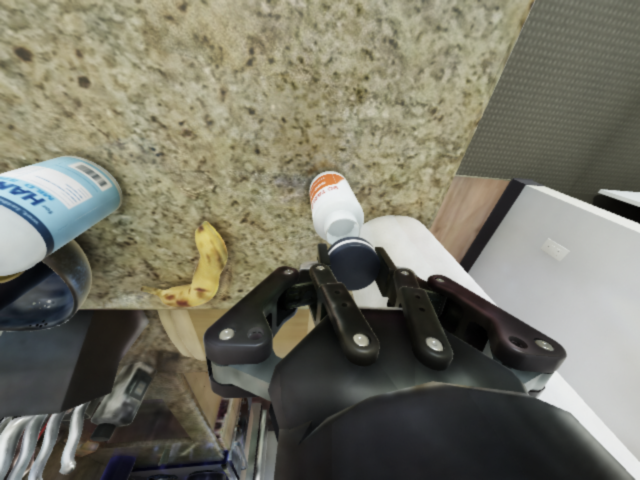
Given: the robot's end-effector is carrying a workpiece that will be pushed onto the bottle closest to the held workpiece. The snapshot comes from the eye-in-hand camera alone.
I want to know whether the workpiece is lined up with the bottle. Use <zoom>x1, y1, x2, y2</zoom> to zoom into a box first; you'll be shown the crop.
<zoom>280, 200, 390, 310</zoom>
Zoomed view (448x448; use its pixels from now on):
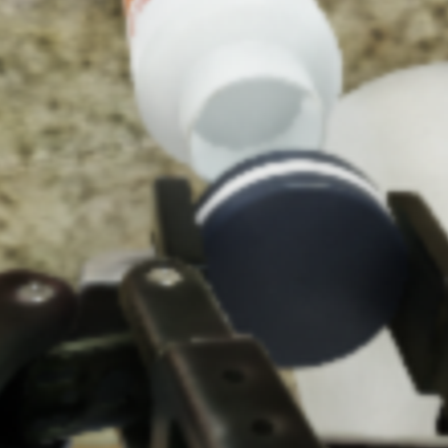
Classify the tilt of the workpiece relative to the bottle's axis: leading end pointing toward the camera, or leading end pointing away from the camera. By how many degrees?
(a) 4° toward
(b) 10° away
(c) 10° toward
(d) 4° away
b
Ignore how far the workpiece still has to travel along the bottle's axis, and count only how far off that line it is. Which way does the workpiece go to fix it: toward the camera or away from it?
Toward the camera, 2.1 mm.
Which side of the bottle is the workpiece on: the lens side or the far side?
the far side
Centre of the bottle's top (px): (256, 137)
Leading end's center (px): (287, 241)
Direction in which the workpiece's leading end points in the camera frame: [-0.02, -0.44, 0.90]
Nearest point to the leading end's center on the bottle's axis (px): (287, 232)
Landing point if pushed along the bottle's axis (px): (256, 145)
